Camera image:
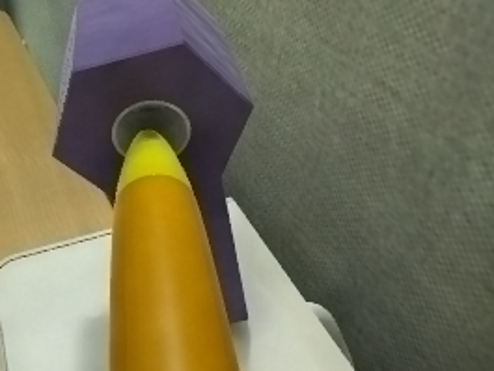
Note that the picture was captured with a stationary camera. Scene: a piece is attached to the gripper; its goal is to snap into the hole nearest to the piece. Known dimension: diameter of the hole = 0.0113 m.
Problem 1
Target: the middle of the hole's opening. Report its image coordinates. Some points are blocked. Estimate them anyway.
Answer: [151, 133]
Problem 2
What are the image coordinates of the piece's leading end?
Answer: [147, 140]
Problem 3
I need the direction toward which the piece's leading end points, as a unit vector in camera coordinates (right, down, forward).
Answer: [-0.05, -0.53, 0.85]
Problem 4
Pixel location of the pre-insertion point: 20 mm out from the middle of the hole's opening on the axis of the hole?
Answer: [163, 226]
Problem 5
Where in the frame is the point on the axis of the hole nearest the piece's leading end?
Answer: [151, 136]
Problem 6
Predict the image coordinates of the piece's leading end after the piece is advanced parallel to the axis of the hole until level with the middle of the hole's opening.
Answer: [147, 136]
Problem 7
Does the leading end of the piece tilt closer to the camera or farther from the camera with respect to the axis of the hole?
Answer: Farther
